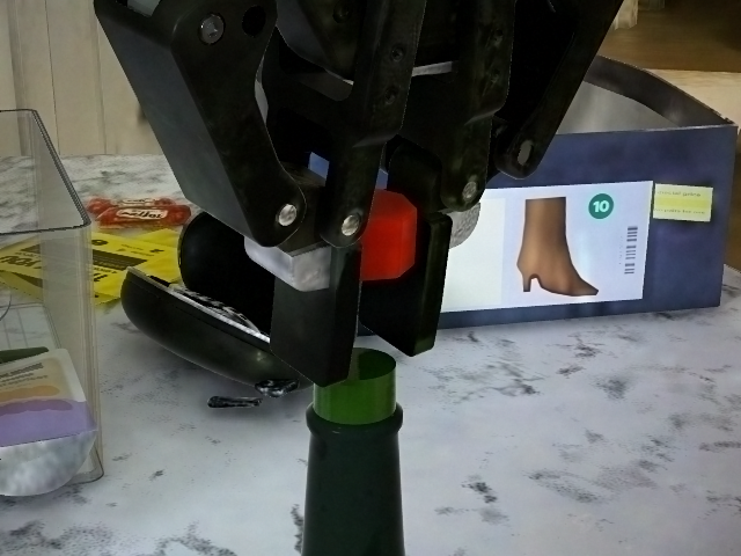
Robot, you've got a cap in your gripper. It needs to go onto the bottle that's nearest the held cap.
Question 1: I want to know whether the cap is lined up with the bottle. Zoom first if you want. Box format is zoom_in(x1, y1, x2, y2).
zoom_in(260, 200, 490, 430)
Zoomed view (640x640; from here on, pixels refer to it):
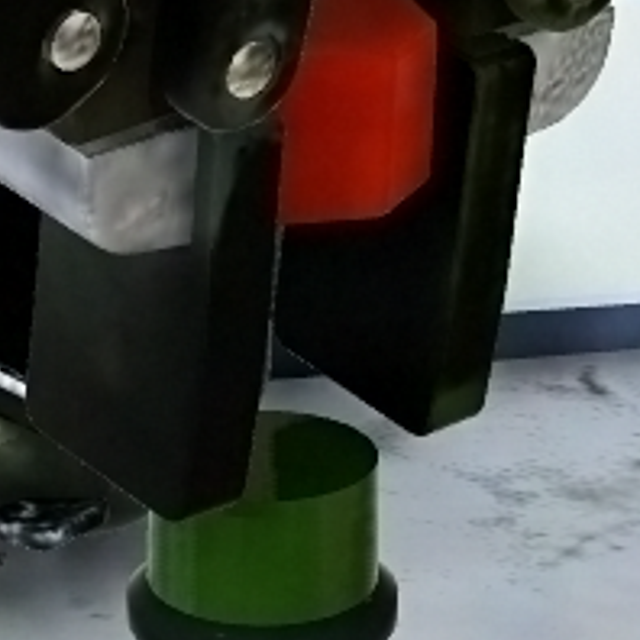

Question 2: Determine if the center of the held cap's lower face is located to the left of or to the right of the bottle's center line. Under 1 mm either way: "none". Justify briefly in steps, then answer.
Bottom at [283, 166], bottle at [264, 454]
Gap along the axis ≈ 27.0 mm
Pushed straight on, it lands at [283, 460]
Its miss has a component of 19.1 px to the right
Scale that way ≈ 11.47 px/mm
Offset = 19.1 / 11.47 = 1.7 mm
Answer: Right

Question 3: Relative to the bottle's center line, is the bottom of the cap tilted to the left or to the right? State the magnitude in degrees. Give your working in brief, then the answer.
Bottom at [283, 166]
10 mm back along its center line: [290, 57]
If it were straight, that would be at [283, 53]
The difference has a component of 7.7 px to the right
At about 11.96 px/mm, that's 7.7 / 11.96 = 0.6 mm
Its rear end leans asin(0.6 / 10) = 3° that way, so its bottom points to the left
Answer: Left, 3°

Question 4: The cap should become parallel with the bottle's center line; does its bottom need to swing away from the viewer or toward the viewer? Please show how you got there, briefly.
If it were straight, the cap would be seen about 71° from end-on
It's seen about 67° from end-on
Its rear end leans 71 - 67 = 4° toward the viewer, so its bottom points away from the viewer
Answer: Toward
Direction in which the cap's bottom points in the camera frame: [-0.07, 0.91, 0.41]
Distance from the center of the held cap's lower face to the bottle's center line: 2.1 mm
